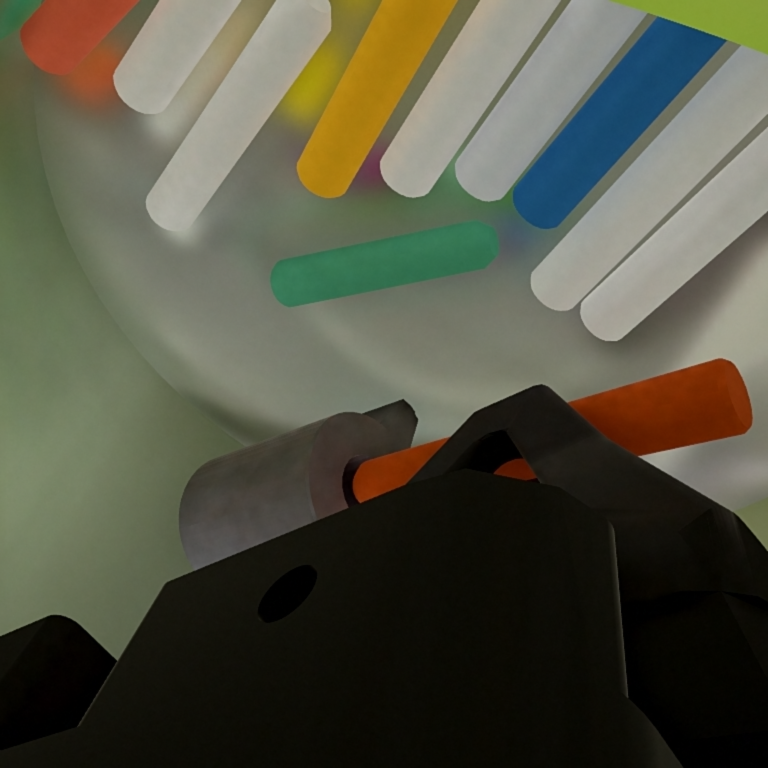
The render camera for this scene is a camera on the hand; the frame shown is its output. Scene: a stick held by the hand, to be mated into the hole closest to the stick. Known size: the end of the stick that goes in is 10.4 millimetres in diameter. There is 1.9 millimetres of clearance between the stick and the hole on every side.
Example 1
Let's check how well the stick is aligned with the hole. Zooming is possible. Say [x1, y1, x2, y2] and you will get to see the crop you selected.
[310, 420, 430, 540]
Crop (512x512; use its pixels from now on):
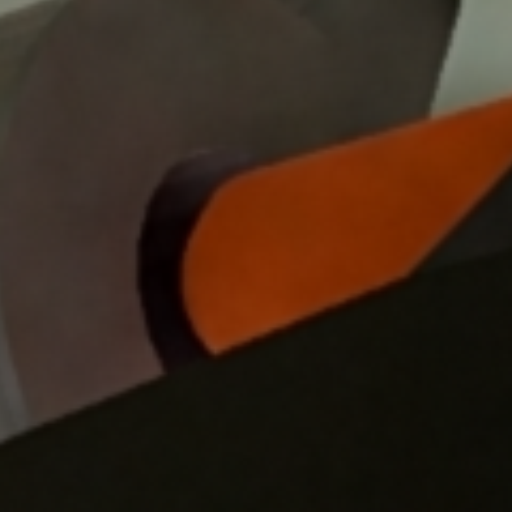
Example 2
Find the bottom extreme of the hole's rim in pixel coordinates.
(282, 445)
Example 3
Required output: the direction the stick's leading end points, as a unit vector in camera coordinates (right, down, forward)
[-0.74, 0.27, 0.61]
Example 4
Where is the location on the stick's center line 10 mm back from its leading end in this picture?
(395, 250)
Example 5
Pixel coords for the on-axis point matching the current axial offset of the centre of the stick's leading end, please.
(264, 290)
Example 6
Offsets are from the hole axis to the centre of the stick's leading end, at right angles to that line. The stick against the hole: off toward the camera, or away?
toward the camera
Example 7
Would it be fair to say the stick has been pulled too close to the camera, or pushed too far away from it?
pulled
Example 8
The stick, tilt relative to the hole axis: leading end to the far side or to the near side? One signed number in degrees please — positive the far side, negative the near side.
1
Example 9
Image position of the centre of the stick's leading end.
(232, 290)
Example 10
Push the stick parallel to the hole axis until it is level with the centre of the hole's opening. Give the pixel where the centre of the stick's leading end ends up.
(211, 296)
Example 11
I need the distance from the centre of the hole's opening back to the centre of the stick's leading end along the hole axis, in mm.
1.3 mm
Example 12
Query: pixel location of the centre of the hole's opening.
(243, 295)
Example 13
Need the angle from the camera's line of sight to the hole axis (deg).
50°
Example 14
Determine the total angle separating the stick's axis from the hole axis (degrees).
1°
